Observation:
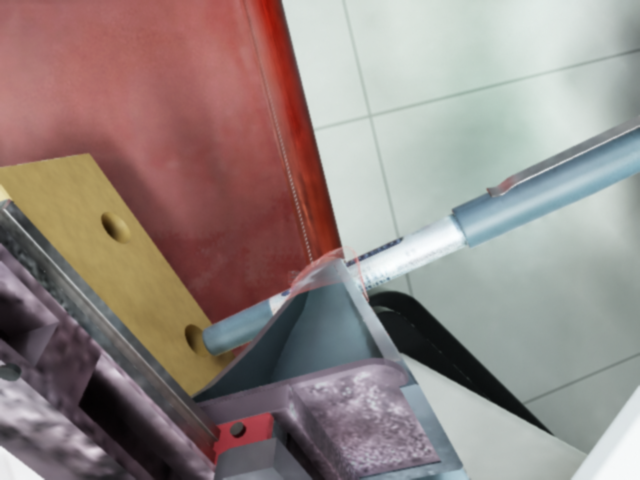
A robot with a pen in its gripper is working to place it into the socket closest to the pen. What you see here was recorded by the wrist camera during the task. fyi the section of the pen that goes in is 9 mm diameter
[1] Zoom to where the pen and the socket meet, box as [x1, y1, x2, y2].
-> [150, 290, 280, 420]
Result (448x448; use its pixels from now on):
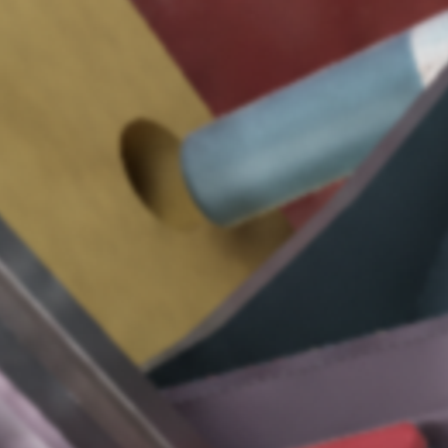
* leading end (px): (202, 182)
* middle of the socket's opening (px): (165, 175)
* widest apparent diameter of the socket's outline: 129 px
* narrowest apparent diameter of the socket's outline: 67 px
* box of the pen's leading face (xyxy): [174, 134, 230, 231]
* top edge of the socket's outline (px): (130, 120)
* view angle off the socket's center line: 59°
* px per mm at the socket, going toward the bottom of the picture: 11.7
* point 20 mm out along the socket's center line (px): (344, 58)
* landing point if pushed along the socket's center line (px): (162, 208)
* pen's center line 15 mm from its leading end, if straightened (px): (340, 93)
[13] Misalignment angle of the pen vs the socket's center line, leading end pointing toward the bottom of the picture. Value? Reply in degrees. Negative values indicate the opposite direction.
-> -8
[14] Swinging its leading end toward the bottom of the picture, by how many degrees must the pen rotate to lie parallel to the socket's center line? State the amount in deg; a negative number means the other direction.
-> 8
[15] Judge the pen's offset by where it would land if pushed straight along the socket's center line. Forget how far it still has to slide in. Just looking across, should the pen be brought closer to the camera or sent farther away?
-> farther away
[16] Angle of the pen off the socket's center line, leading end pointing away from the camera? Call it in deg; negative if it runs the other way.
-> -7
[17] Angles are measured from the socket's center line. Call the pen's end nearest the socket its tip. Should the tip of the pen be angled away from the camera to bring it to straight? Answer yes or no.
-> yes
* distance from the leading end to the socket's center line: 4.0 mm
